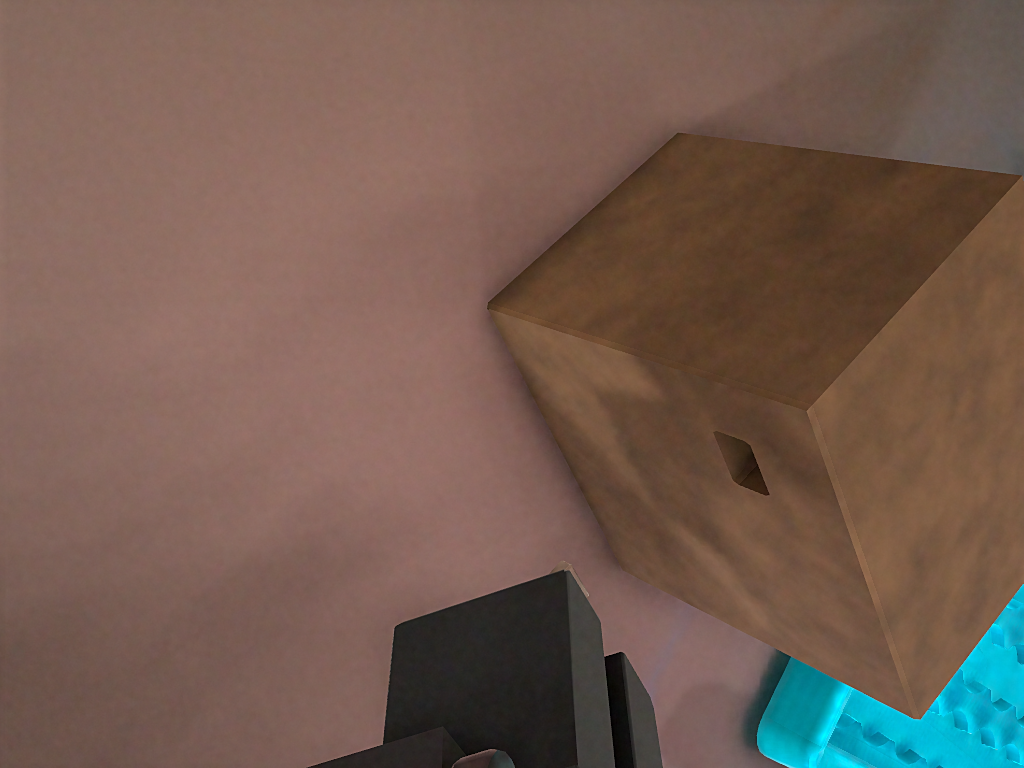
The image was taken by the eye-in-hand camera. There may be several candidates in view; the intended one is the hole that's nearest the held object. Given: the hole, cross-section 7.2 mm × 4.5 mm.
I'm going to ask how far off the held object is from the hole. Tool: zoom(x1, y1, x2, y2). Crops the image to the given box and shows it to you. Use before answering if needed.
zoom(520, 370, 830, 680)
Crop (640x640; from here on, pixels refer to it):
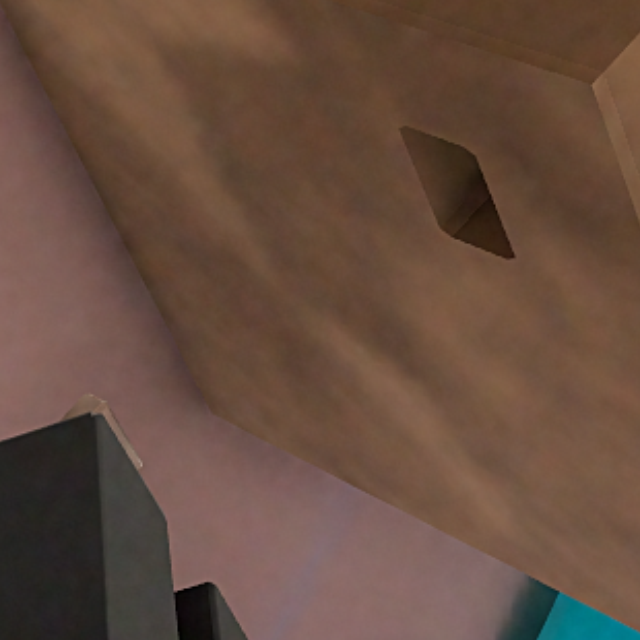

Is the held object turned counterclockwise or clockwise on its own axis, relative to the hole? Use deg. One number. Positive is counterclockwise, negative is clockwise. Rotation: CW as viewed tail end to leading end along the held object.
3

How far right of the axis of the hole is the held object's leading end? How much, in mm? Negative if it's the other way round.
-4

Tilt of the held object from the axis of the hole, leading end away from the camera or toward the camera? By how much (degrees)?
1 degree away
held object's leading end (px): (115, 427)
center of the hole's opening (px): (457, 193)
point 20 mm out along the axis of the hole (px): (163, 511)
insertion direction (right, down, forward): [0.68, -0.64, 0.36]
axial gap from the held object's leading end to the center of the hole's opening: 19 mm
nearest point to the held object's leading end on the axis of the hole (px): (180, 492)
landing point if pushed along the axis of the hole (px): (395, 133)
